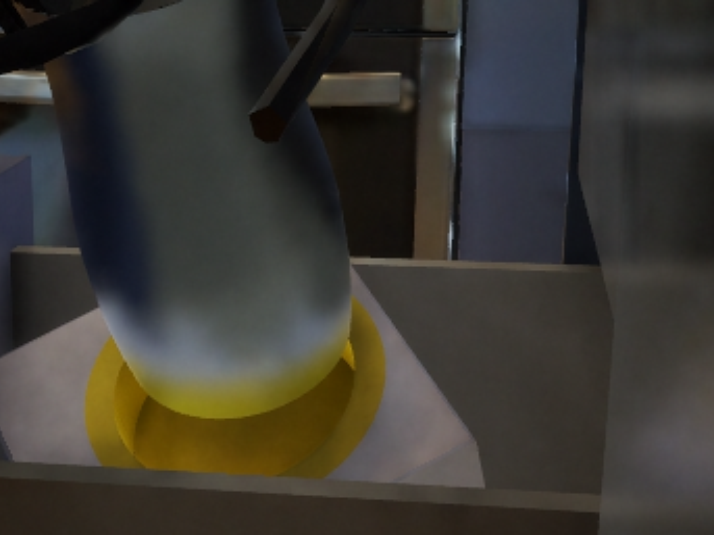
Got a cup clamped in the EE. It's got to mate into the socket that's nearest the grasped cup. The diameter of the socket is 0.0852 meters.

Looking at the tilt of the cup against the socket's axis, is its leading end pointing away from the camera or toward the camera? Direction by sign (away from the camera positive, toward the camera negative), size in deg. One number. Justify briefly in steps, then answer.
Leading end at (239,334)
50 mm back along its center line: (210,227)
If it were straight, that would be at (204,241)
The difference has a component of 12.6 px away from the camera
At about 2.26 px/mm, that's 12.6 / 2.26 = 5.6 mm
Its rear end leans asin(5.6 / 50) = 6° that way, so its leading end points toward the camera
Answer: -6

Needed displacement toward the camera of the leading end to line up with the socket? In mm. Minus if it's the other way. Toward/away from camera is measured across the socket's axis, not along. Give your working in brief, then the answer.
Leading end at (239,334), socket at (232,382)
Gap along the axis ≈ 6.4 mm
Pushed straight in, it lands at (243,345)
Its miss has a component of 30.9 px away from the camera
Scale that way ≈ 2.25 px/mm
Offset = 30.9 / 2.25 = 13.7 mm
Answer: 13.7

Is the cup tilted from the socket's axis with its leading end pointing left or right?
left

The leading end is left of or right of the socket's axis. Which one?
right

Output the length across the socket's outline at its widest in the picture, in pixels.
247 px

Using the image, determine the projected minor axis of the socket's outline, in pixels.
193 px

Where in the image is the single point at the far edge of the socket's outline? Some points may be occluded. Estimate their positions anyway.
(200,295)

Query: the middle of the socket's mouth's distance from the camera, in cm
56.0 cm

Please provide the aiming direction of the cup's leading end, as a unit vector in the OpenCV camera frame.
[0.19, 0.67, 0.72]

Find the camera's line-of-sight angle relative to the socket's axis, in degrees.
38 degrees

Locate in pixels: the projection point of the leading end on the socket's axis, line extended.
(228,372)
